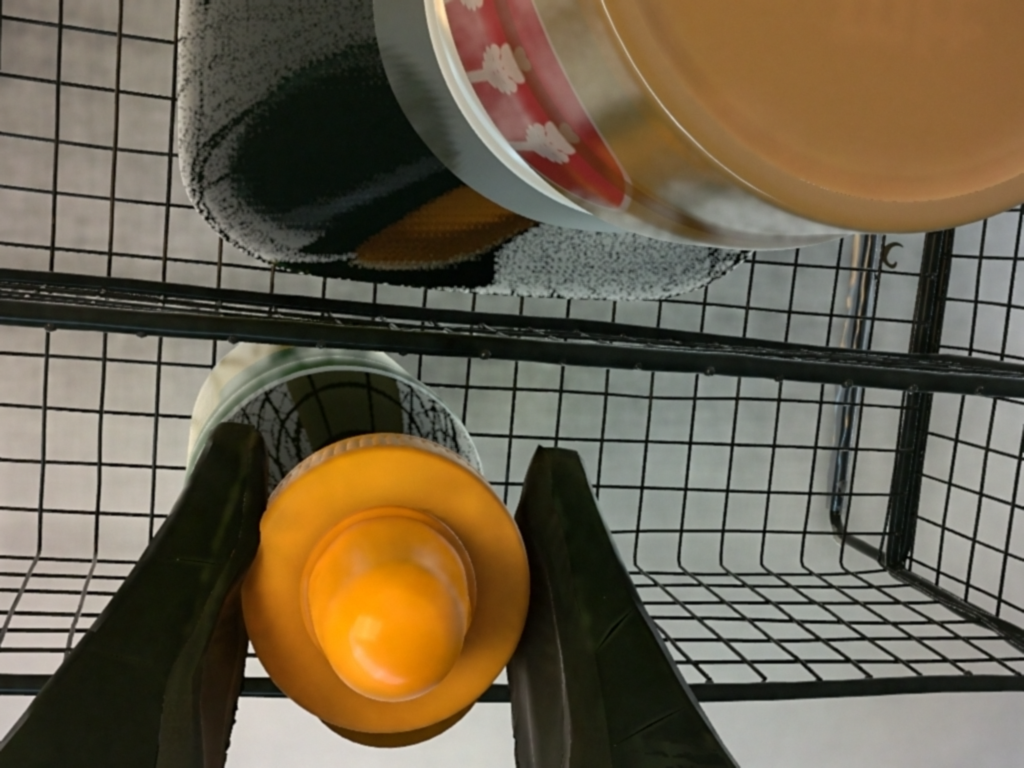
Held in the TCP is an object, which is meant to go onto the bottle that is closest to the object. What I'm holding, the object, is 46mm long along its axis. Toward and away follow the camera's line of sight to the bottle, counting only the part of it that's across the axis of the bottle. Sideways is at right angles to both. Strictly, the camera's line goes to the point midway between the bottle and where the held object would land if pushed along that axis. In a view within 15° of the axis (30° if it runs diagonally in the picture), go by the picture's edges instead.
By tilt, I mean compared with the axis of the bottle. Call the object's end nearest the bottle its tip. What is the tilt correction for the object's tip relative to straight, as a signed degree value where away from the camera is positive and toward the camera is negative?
-12°
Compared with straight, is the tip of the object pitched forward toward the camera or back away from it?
The tip is pitched back away from the camera.
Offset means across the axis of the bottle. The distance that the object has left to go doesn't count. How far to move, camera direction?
13.4 mm away from the camera.
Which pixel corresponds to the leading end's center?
x=384, y=565
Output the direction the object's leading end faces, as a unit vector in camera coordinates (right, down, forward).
[-0.14, 0.02, 0.99]
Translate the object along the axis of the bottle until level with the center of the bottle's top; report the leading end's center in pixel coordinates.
x=378, y=552
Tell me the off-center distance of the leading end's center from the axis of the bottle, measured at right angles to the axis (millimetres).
13.7
